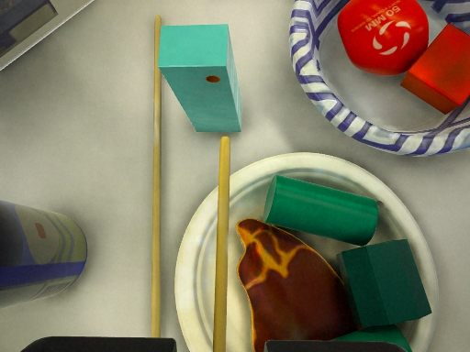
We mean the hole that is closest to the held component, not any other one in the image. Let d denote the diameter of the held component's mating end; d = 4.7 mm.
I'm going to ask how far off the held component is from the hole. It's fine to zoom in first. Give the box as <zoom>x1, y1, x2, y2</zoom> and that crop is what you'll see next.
<zoom>150, 50, 340, 240</zoom>
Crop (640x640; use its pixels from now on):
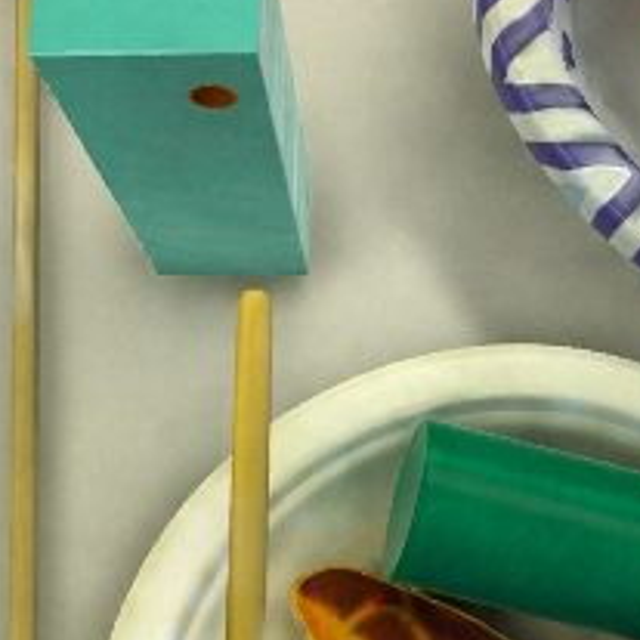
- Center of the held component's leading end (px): [255, 293]
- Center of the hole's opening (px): [212, 96]
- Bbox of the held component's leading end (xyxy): [238, 287, 272, 299]
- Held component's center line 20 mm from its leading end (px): [251, 443]
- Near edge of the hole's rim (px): [212, 86]
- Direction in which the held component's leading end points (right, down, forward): [0.02, -0.97, 0.23]

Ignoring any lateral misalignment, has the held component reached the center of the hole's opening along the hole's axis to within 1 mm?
No
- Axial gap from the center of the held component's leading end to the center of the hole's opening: 29 mm
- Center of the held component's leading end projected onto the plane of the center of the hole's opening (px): [264, 91]

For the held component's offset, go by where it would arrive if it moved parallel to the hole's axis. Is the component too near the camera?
Yes

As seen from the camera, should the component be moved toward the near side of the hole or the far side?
far

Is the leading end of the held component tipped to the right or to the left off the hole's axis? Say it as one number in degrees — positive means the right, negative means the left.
-1
